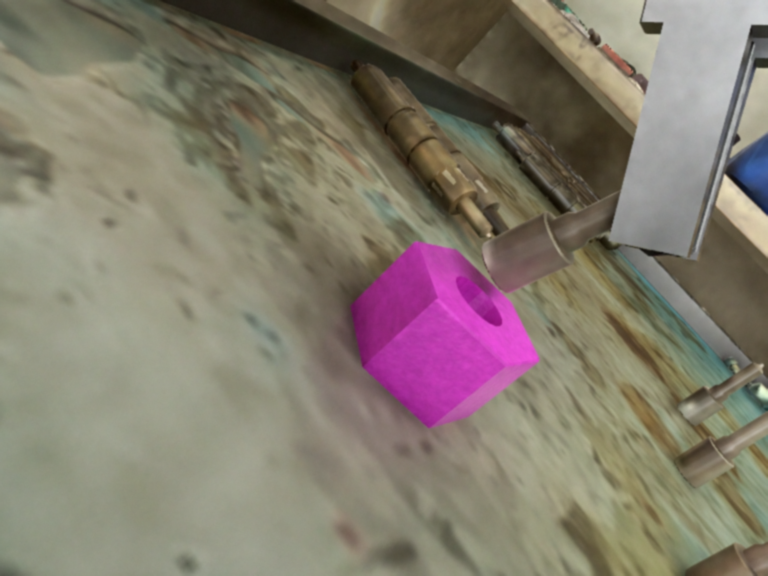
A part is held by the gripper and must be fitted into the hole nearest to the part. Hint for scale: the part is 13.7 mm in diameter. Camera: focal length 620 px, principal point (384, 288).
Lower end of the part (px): (496, 268)
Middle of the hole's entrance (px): (479, 300)
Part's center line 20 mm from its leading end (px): (571, 231)
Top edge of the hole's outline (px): (457, 276)
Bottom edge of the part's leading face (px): (509, 292)
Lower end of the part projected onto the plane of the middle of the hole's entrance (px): (479, 283)
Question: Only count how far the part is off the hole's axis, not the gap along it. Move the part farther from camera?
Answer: No
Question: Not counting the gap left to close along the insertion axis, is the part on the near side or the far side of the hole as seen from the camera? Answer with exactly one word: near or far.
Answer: far
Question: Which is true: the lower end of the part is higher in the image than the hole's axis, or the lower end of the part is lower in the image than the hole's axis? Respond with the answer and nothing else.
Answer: Higher
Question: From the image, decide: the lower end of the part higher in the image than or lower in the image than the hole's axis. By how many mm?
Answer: 3.1 mm higher
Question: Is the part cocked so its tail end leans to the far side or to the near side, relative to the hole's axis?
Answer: Near side
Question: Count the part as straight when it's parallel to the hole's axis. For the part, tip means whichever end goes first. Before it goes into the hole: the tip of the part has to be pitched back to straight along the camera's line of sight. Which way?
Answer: Toward the lens
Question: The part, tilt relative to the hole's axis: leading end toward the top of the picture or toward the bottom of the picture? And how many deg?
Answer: 15° up
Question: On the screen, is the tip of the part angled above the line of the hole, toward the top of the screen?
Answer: Yes
